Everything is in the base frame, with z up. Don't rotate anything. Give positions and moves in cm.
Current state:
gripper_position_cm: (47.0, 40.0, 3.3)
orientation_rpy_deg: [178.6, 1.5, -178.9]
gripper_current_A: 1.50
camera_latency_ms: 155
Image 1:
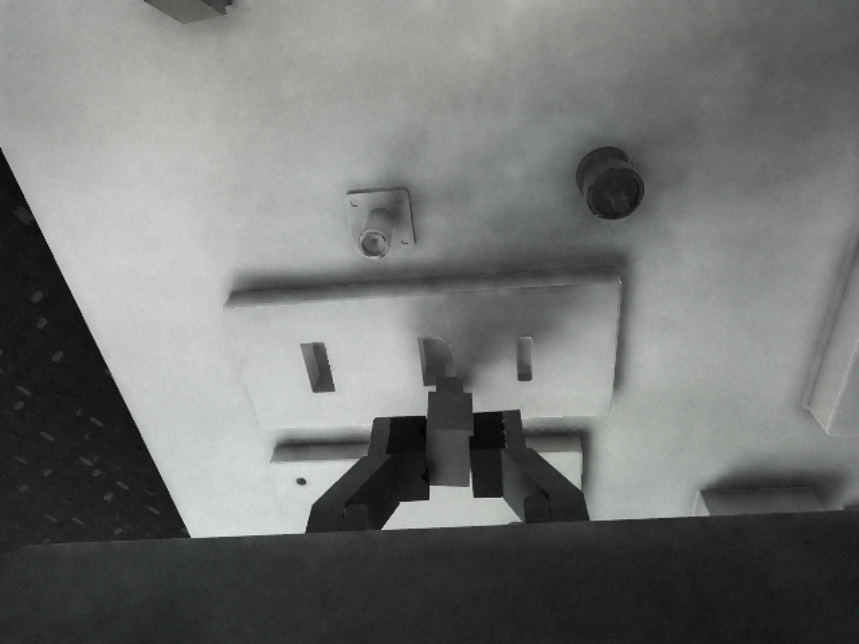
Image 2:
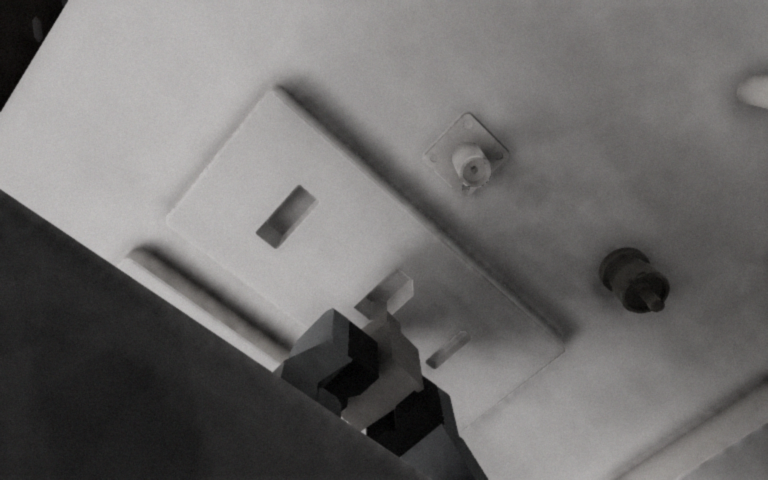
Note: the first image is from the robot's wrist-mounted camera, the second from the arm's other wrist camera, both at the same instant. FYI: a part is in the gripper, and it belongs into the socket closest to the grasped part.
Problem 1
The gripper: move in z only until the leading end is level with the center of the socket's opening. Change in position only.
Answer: (0.0, 0.0, -0.7)

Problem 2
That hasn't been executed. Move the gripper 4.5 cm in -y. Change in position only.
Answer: (0.0, -4.5, 0.0)

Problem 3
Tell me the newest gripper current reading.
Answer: 1.50 A
